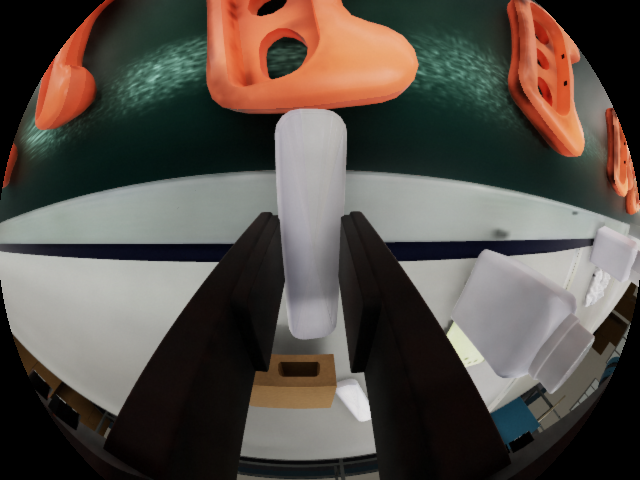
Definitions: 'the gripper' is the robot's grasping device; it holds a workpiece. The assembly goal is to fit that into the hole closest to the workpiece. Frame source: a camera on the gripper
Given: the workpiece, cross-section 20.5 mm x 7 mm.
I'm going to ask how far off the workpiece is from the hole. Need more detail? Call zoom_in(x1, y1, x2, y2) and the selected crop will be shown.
zoom_in(190, 170, 450, 430)
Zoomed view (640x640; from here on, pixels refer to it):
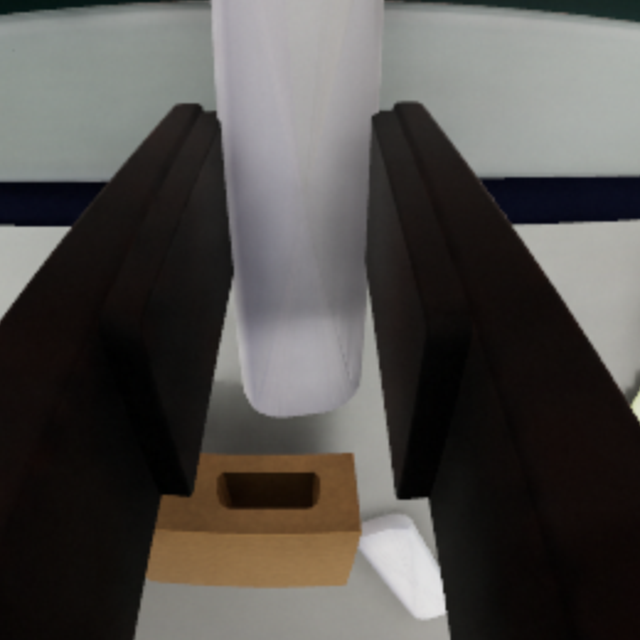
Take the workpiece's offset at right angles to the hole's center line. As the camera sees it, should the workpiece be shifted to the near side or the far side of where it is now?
the near side
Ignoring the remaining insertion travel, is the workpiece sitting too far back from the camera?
Yes.
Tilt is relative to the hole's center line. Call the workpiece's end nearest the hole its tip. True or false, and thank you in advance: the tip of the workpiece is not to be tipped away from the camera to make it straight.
False
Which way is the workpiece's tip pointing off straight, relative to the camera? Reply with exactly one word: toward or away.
toward
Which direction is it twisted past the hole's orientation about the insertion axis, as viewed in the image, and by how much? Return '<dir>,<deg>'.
counterclockwise,7.4
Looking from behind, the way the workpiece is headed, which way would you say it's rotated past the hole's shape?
Counterclockwise.
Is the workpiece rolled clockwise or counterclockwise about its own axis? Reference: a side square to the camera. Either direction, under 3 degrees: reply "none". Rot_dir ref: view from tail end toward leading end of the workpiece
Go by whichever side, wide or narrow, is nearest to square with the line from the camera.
counterclockwise
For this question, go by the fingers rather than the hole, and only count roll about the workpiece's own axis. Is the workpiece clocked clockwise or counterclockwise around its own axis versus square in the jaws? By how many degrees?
9.8 degrees counterclockwise
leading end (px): (302, 405)
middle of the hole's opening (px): (268, 490)
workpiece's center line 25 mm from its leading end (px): (300, 302)
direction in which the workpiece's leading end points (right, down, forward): [-0.01, 0.90, 0.44]
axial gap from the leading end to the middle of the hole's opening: 29 mm
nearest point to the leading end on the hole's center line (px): (260, 426)
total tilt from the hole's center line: 7.3 degrees
